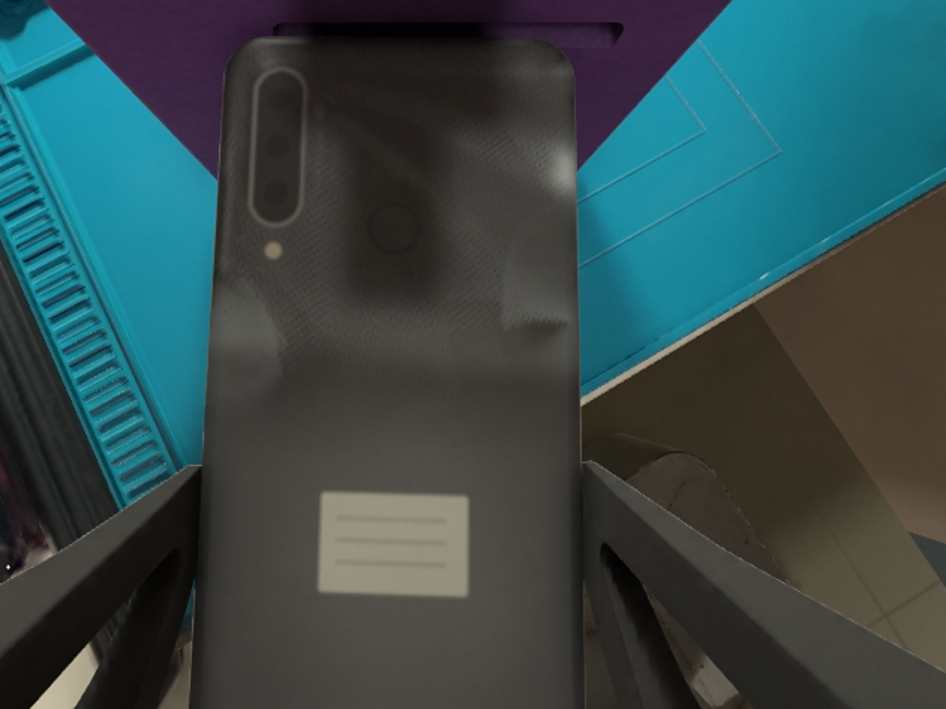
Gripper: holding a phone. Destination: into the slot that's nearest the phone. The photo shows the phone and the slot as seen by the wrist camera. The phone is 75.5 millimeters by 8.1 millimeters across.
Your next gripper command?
Tilt the phone's rear end 4° closer to the camera, pivoting on its leading end. Move the phone 10.4 mm right. Then guide it straight in.
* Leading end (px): (398, 42)
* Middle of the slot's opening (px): (446, 35)
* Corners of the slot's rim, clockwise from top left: (268, 22), (629, 22), (612, 47), (278, 47)
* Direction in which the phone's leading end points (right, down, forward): [0.02, -0.99, 0.11]
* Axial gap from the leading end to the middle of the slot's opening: 1.6 mm
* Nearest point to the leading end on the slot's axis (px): (446, 41)
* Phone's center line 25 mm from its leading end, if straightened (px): (397, 149)
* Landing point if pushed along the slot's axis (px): (398, 35)
